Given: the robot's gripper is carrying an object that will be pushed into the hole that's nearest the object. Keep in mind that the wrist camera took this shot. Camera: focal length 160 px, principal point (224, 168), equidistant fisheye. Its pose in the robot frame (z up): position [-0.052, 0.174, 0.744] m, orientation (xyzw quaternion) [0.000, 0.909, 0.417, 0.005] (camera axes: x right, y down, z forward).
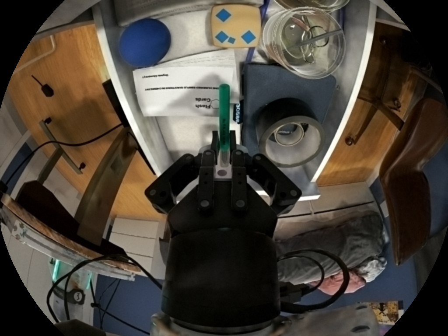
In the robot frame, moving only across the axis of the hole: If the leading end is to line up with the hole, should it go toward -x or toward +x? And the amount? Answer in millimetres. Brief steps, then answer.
Move to the right ≈ -3.6 mm, along [-1.00, 0.00, -0.02]
Move away from the viewer ≈ 3.4 mm, along [0.02, 0.00, -1.00]
x: -3.6 × -1.0 + 3.4 × 0.02 = 3.7 mm
Answer: +x, 3.7 mm
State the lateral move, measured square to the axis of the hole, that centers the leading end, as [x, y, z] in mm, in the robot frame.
[3.6, 0.0, -3.3]
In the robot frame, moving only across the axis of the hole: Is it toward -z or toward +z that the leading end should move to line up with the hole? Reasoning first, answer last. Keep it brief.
Move to the right ≈ -3.6 mm, along [-1.00, 0.00, -0.02]
Move away from the viewer ≈ 3.4 mm, along [0.02, 0.00, -1.00]
z: -3.6 × -0.02 + 3.4 × -1.0 = -3.3 mm
Answer: -z
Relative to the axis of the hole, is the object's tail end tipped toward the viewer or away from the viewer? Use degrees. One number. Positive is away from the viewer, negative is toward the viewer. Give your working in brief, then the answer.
Leading end at (224, 166)
50 mm back along its center line: (224, 144)
If it were straight, that would be at (224, 141)
The difference has a component of 3.3 px toward the viewer
At about 0.5 px/mm, that's 3.3 / 0.5 = 6.6 mm
Its tail end leans asin(6.6 / 50) = 8° that way, so its leading end points away from the viewer
Answer: -8
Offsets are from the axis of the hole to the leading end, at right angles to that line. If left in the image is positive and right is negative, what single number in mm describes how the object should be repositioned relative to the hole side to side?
+3.6 mm
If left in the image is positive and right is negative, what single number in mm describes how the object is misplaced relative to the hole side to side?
-3.6 mm
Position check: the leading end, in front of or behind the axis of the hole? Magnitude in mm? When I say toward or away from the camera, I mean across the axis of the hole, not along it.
in front, 3.4 mm
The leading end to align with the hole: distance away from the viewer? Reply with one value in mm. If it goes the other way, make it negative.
3.4
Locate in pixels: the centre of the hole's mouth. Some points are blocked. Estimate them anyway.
(222, 172)
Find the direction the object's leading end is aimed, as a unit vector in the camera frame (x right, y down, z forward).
[0.00, 0.55, 0.84]
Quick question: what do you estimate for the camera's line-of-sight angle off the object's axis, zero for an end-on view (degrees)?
34 degrees
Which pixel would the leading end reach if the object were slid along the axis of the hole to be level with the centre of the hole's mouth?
(224, 174)
